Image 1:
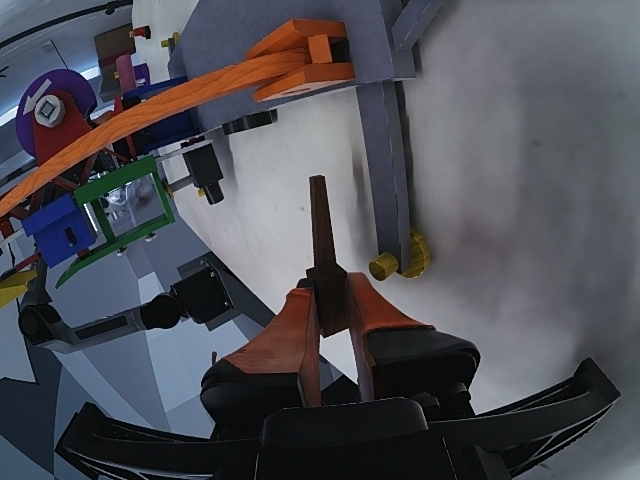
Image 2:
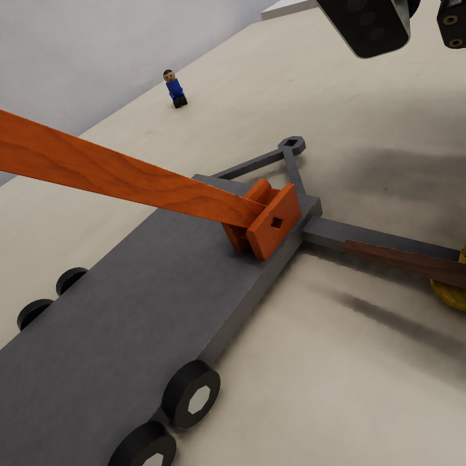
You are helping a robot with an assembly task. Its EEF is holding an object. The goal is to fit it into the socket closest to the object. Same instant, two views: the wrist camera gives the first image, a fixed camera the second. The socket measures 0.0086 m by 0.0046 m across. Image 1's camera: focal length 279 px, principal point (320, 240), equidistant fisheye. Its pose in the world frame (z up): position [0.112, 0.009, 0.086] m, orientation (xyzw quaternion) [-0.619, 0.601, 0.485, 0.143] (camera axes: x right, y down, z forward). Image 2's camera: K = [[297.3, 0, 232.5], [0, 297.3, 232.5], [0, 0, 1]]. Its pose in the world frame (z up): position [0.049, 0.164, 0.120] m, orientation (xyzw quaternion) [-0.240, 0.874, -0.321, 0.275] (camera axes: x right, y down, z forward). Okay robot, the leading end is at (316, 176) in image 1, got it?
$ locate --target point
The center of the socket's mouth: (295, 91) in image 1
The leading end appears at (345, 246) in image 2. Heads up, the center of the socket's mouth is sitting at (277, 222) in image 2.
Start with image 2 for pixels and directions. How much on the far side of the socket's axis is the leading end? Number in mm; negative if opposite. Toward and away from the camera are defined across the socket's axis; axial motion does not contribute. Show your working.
Image 2: leading end at (345, 246), socket at (277, 222)
Image 1: leading end at (316, 176), socket at (295, 91)
Let g be the gap along the axis, d the offset away from image 2's camera, and s the offset downward in image 2
s ≈ 1.6 mm
In image 2 it looks 27.7 mm out along the axis: 0.86 g + 0.52 d = 27.7
In image 1 it looks 0.7 mm across the axis (right is positive): 1.0 d + 0.07 s = 0.7
Solving: g = 31.9 mm, d = 0.6 mm
Answer: 0.6
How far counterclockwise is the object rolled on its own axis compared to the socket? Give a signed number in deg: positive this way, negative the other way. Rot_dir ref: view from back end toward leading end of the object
-26
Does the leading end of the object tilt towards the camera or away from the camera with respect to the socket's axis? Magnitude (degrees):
Away, 7 deg
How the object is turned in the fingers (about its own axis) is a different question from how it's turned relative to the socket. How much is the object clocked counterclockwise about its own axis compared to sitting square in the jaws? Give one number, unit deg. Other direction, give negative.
-24
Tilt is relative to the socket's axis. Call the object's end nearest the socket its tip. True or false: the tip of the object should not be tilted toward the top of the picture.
False
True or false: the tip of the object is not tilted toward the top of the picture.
True
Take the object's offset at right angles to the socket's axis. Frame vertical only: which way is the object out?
Toward the bottom
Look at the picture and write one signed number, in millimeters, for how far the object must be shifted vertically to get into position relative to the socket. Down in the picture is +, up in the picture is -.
-1.6 mm
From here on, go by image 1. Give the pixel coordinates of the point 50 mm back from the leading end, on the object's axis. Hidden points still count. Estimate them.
(327, 289)
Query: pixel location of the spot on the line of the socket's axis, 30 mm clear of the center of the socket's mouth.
(314, 172)
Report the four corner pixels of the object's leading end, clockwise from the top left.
(308, 176), (320, 174), (325, 175), (313, 178)
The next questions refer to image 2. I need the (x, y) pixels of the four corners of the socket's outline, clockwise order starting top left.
(274, 216), (283, 219), (280, 229), (271, 226)
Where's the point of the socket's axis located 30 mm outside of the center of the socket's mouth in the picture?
(341, 240)
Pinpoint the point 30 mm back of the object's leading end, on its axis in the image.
(434, 268)
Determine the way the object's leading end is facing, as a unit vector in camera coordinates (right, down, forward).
[-0.67, -0.20, 0.71]
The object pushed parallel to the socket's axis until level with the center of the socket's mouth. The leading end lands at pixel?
(277, 226)
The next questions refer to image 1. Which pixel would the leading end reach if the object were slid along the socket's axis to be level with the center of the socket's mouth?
(297, 91)
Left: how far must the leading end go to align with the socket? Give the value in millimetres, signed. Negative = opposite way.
0.7
